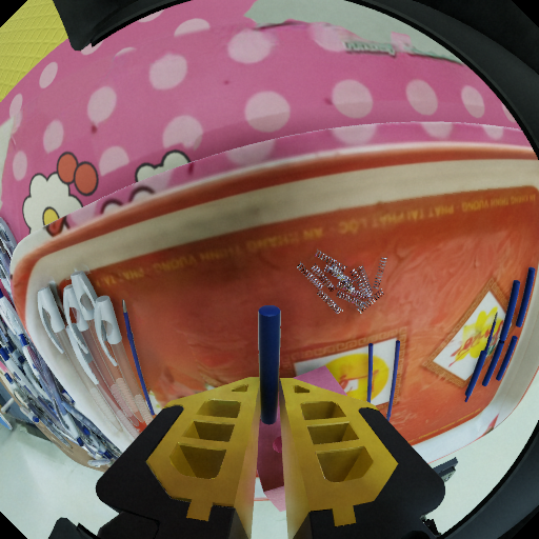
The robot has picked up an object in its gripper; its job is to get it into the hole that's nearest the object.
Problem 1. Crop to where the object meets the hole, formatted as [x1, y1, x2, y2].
[200, 360, 330, 490]
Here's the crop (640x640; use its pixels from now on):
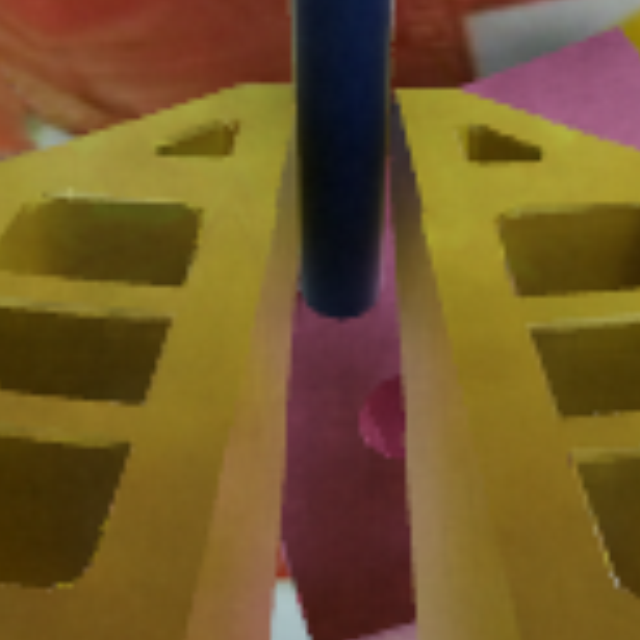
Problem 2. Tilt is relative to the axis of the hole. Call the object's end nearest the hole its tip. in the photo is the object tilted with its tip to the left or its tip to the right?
left
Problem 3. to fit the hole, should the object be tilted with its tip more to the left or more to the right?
right
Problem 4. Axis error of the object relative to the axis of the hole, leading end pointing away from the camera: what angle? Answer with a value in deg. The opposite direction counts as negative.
4
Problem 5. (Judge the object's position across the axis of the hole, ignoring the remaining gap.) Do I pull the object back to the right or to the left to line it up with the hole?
right
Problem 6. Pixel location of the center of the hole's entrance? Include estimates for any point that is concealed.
(413, 415)
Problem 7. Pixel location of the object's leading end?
(340, 290)
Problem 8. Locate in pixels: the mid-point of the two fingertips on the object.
(341, 132)
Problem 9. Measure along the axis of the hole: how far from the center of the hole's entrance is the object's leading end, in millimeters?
21.5 mm
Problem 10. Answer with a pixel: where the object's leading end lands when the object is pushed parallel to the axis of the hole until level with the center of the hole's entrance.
(386, 405)
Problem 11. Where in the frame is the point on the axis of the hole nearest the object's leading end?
(370, 301)
